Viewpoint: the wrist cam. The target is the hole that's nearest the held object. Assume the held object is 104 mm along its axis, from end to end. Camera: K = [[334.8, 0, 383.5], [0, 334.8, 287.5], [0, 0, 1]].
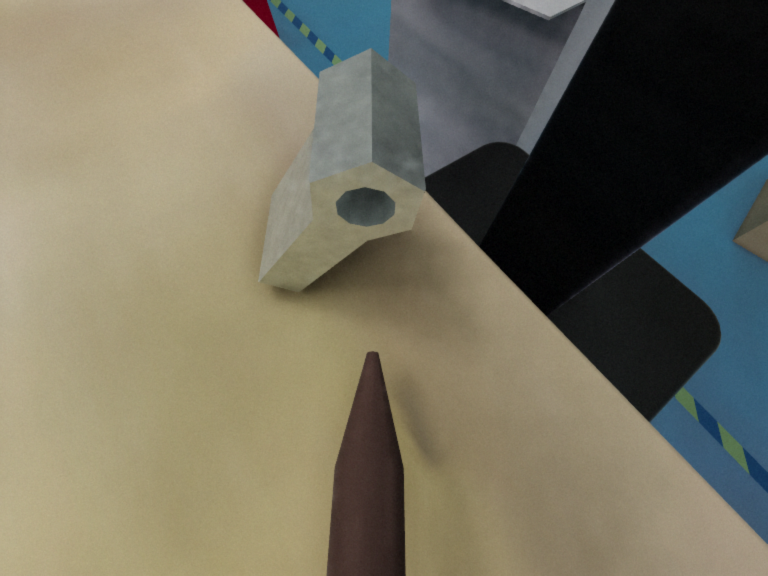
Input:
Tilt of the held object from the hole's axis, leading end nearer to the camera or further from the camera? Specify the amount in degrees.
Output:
further, 5 degrees
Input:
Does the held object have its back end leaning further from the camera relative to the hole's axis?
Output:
no
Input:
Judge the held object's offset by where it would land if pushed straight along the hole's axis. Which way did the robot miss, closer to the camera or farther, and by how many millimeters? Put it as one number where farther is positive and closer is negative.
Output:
+1.1 mm
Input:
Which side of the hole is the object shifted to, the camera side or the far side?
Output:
The far side, 1.1 mm.
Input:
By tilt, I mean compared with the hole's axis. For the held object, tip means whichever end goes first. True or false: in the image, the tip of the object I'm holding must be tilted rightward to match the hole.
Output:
False
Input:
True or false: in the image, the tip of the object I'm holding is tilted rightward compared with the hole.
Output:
True
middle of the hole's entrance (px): (365, 208)
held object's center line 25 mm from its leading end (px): (367, 538)
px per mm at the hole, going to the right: 4.9
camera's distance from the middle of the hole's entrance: 7.0 cm
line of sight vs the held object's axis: 70 degrees
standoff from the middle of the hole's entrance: 29.5 mm
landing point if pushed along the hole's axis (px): (371, 211)
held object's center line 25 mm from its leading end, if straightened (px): (373, 535)
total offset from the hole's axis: 1.6 mm
